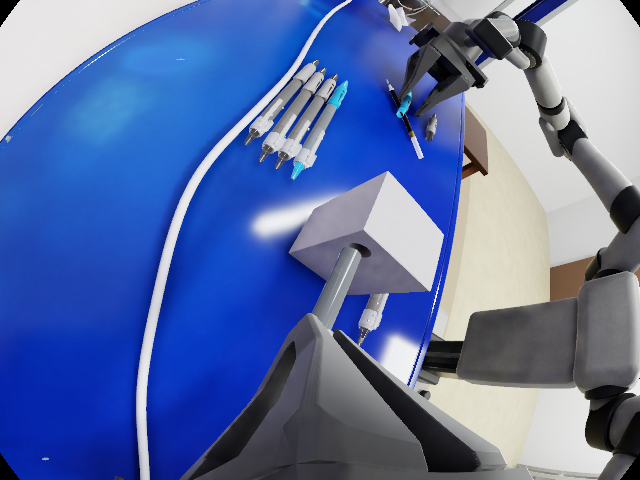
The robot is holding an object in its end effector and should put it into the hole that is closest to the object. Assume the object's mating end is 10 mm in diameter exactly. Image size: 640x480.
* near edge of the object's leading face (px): (353, 248)
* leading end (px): (351, 253)
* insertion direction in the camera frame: [0.42, -0.79, 0.45]
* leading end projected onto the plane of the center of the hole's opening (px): (354, 247)
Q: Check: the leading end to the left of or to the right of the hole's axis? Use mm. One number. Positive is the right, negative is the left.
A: -3.0
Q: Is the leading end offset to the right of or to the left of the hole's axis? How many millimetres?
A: left, 3.0 mm
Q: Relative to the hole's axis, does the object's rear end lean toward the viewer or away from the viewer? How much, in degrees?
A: toward, 3.2°
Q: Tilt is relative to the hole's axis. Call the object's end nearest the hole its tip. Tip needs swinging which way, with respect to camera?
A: Toward the camera.
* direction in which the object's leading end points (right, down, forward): [0.40, -0.77, 0.50]
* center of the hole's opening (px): (359, 250)
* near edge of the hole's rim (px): (362, 244)
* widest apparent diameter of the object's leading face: 21 px
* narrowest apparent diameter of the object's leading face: 11 px
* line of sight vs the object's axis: 59.9°
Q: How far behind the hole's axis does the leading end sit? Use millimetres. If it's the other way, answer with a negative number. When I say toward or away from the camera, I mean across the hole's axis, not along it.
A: -0.7
